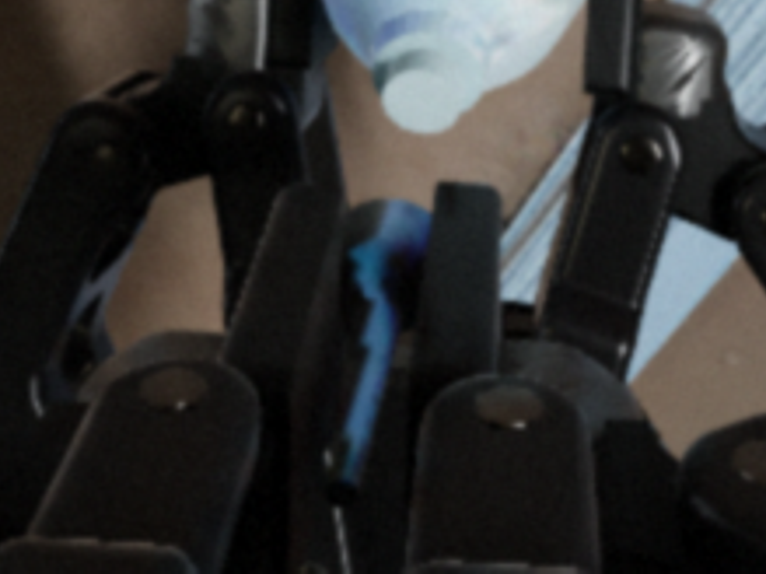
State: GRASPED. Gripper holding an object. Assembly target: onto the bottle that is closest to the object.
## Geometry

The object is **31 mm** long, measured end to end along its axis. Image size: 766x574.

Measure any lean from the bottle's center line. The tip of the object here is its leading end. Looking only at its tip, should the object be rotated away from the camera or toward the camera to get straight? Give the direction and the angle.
Toward the camera, 8°
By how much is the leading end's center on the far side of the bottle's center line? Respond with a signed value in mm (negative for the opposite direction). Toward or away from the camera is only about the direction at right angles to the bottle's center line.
4.4
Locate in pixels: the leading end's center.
(390, 252)
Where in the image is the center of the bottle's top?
(421, 102)
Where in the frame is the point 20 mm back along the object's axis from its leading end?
(360, 391)
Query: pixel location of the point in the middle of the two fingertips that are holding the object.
(389, 278)
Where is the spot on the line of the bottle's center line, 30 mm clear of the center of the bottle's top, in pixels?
(376, 307)
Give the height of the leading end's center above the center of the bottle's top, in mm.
18.5
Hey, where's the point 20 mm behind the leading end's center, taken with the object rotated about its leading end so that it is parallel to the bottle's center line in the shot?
(354, 413)
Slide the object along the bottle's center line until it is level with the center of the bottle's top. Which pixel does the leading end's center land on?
(416, 131)
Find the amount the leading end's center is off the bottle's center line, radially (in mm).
4.4
